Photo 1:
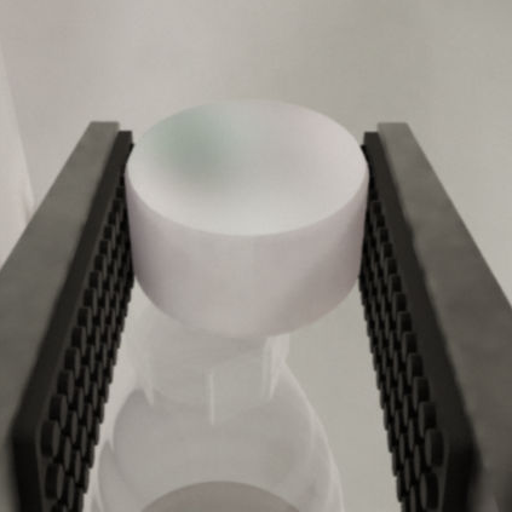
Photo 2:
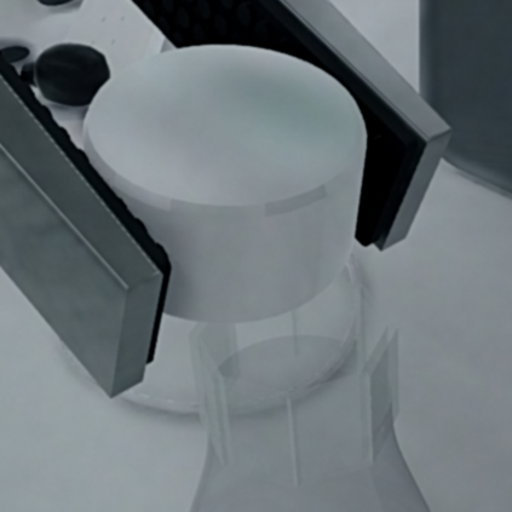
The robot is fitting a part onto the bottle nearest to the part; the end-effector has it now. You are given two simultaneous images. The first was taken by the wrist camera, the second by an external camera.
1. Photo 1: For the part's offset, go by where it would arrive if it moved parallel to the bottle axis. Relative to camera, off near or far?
Near

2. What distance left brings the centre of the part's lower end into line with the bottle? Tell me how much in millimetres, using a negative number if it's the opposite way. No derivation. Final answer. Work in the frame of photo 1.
6.3

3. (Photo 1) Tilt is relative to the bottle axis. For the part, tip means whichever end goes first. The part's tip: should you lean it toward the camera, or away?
away

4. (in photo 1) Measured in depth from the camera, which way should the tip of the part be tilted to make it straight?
Away from the camera
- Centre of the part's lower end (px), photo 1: (245, 264)
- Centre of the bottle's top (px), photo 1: (205, 302)
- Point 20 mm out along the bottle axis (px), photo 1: (202, 221)
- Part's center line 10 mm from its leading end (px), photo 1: (246, 210)
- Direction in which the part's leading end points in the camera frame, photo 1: [0.03, 0.79, 0.62]
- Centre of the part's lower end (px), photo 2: (221, 236)
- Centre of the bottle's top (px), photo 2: (291, 329)
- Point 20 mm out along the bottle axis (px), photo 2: (281, 203)
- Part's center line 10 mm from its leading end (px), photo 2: (223, 175)
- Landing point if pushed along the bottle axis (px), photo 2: (232, 334)
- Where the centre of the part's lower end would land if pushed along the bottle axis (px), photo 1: (244, 327)

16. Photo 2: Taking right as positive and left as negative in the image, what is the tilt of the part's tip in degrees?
-7°

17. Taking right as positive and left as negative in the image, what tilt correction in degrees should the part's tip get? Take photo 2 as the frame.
7°

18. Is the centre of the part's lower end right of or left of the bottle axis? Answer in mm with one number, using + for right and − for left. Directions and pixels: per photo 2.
-8.0
